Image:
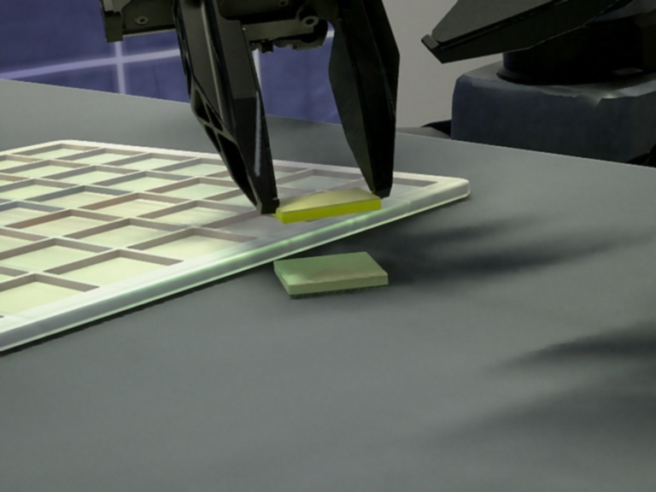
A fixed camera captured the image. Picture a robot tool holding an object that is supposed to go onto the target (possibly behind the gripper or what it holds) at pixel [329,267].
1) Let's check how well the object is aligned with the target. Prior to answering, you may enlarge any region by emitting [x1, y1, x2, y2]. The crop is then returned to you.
[210, 180, 430, 400]
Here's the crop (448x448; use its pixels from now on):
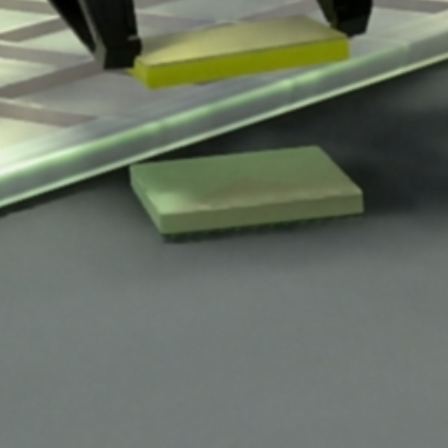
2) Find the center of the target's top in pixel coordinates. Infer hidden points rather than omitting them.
[242, 178]
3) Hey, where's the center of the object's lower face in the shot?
[231, 62]
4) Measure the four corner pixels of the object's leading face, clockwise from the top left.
[117, 64], [306, 36], [351, 59], [148, 89]
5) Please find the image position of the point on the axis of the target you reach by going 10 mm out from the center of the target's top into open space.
[238, 104]
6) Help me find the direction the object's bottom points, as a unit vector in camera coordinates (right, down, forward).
[0.12, 0.98, 0.17]
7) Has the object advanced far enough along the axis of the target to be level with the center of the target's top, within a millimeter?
No
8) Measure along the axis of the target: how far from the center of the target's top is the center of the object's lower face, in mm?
15.1 mm
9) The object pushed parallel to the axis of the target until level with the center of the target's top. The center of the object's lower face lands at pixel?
[237, 171]
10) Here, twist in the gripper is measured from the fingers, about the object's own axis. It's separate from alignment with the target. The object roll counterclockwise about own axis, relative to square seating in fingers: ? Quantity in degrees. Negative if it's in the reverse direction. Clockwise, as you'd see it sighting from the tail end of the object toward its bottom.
0
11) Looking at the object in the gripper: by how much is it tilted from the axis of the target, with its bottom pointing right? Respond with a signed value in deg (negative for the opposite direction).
4
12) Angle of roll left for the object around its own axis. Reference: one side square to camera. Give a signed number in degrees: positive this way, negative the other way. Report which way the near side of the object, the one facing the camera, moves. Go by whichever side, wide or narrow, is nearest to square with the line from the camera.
-10
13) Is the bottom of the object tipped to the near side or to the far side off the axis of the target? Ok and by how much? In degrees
Near side, 4°
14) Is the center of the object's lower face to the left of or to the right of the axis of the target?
Left
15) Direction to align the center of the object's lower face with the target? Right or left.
Right
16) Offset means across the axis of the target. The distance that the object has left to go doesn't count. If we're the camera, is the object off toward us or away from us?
away from us
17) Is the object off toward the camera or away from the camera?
away from the camera
